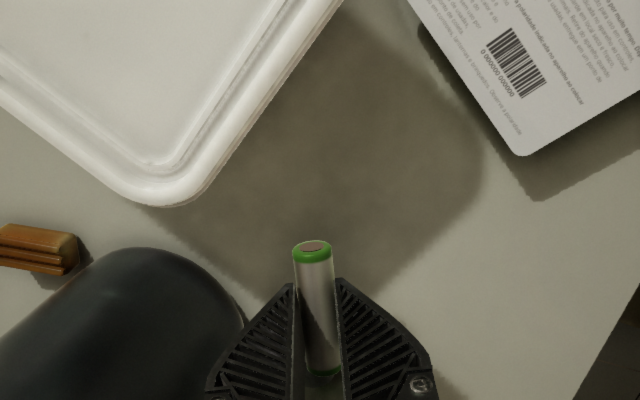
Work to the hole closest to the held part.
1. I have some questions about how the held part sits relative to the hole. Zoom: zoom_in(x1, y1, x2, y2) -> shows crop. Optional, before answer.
zoom_in(190, 210, 380, 400)
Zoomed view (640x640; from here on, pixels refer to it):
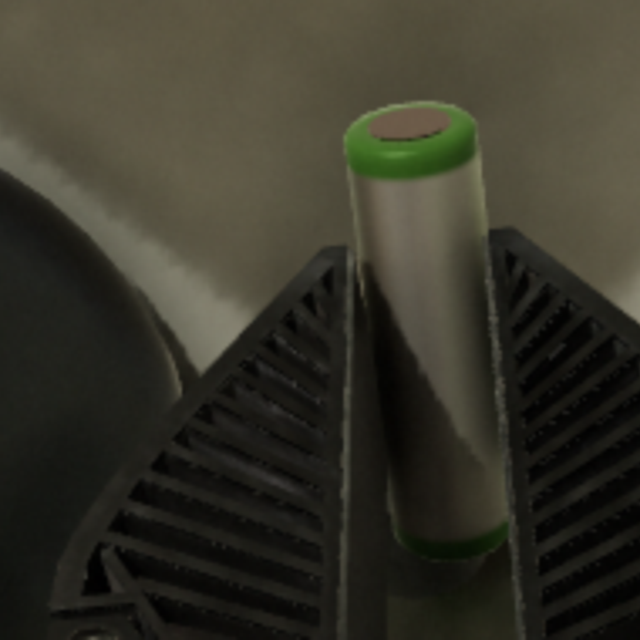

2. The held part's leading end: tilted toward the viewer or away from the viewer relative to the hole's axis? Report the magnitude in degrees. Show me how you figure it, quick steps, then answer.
If it were straight, the held part would be seen about 48° from end-on
It's seen about 55° from end-on
Its rear end leans 55 - 48 = 7° away from the viewer, so its leading end points toward the viewer
Final answer: 7 degrees toward

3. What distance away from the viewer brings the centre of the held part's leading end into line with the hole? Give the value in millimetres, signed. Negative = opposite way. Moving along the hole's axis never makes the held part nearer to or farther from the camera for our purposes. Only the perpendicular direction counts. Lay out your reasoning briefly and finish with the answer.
Leading end at [456, 535], hole at [420, 550]
Gap along the axis ≈ 0.8 mm
Pushed straight in, it lands at [457, 541]
Its miss has a component of 4.8 px away from the viewer
Scale that way ≈ 6.29 px/mm
Offset = 4.8 / 6.29 = 0.8 mm
Final answer: -0.8
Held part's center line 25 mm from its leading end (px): [433, 338]
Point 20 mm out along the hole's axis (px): [405, 405]
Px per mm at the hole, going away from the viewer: 6.3
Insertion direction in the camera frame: [0.08, 0.91, 0.40]
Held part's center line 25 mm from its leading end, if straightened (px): [439, 353]
